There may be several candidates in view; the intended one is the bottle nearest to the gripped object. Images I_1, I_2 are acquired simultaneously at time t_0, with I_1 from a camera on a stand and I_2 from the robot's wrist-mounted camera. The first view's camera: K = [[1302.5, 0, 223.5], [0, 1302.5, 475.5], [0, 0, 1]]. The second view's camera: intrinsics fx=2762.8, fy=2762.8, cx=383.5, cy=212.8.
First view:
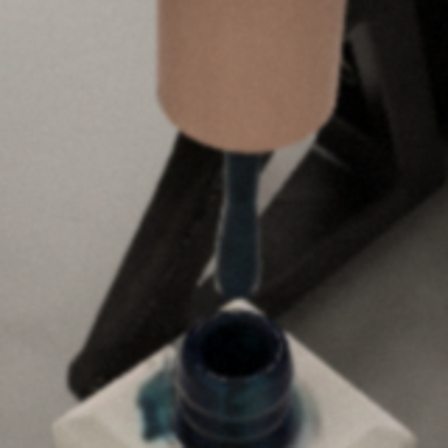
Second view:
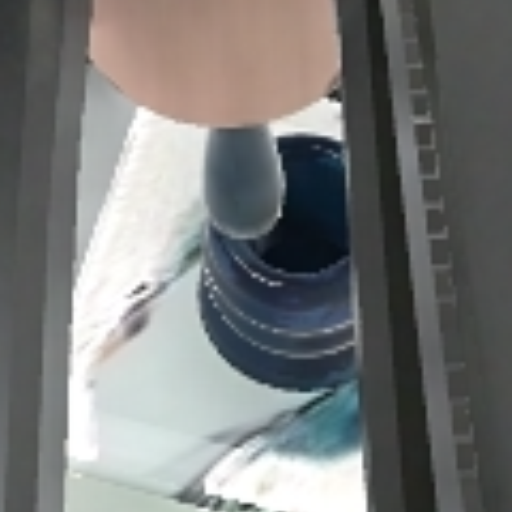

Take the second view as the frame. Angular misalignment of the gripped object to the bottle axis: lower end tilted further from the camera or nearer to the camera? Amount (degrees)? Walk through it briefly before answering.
If it were straight, the gripped object would be seen about 25° from end-on
It's seen about 26° from end-on
Its top leans 26 - 25 = 1° further from the camera, so its lower end points nearer to the camera
Answer: nearer, 1°

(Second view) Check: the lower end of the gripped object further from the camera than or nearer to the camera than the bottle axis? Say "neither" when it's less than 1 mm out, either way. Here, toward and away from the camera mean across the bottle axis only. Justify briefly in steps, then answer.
The second view: lower end at (244, 213), bottle at (301, 211)
The first view: lower end at (236, 290), bottle at (235, 345)
Let g be the gap along the axis, d the offset away from the second view's camera, and s the offset to the right in the second view
s ≈ -3.4 mm
In the second view it looks 0.0 mm out along the axis: 0.41 g + 0.91 d + 0.02 s = 0.0
In the first view it looks 5.6 mm out along the axis: 0.66 g - 0.35 d - 0.67 s = 5.6
Solving: g = 4.1 mm, d = -1.8 mm
Answer: nearer
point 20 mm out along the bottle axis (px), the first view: (237, 199)
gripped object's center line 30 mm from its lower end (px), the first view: (248, 44)
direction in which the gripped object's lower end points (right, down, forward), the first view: [-0.03, 0.57, 0.82]
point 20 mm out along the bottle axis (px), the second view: (296, 57)
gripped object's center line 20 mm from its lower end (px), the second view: (231, 43)
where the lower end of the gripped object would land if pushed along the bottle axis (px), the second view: (246, 241)
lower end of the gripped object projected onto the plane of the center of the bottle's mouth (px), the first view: (235, 318)

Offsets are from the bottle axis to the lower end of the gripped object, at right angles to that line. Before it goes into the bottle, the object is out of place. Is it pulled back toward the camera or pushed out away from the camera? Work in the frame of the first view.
Pushed out

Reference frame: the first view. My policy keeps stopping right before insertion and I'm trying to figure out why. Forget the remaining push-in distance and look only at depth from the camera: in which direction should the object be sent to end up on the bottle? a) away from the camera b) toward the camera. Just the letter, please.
b

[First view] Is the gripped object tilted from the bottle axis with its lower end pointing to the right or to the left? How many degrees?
left, 1°
